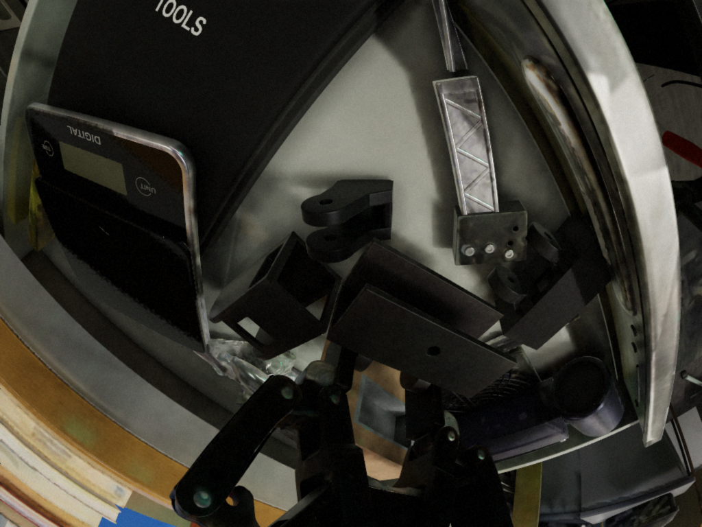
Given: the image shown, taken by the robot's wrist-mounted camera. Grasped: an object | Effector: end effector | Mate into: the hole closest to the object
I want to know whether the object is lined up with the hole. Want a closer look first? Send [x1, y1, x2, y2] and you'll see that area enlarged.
[240, 217, 550, 527]
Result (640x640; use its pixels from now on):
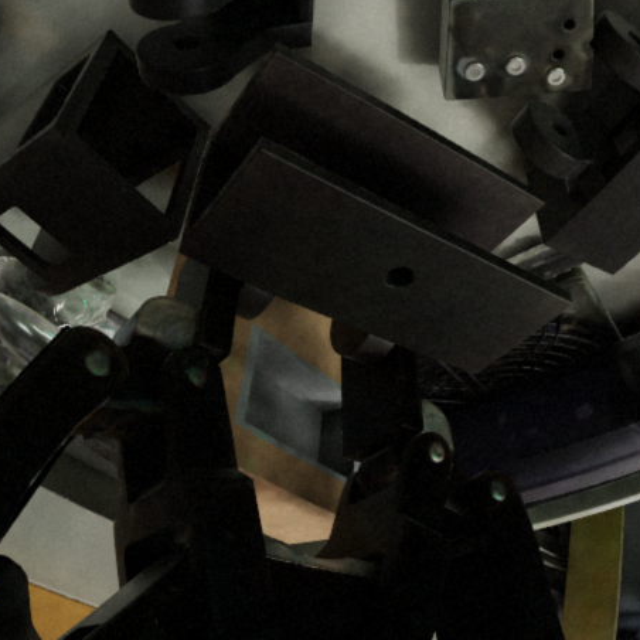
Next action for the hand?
Swing the object's back end 12 degrees down in the image and 14 degrees away from the camera, pivoting on its leading end. Shift the object 24.9 mm down in the image and 8.3 mm away from the camera. Then push it straight in.
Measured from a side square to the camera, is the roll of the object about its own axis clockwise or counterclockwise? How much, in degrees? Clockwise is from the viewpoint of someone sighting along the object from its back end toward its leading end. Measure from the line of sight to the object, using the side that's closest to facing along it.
counterclockwise, 35 degrees
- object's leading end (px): [286, 318]
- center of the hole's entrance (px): [307, 411]
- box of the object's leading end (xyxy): [211, 270, 353, 354]
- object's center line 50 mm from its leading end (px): [416, 201]
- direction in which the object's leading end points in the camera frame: [-0.47, 0.67, 0.57]
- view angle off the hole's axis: 55 degrees
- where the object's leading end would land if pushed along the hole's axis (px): [259, 328]
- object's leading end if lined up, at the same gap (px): [335, 403]
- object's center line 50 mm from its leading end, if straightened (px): [464, 239]
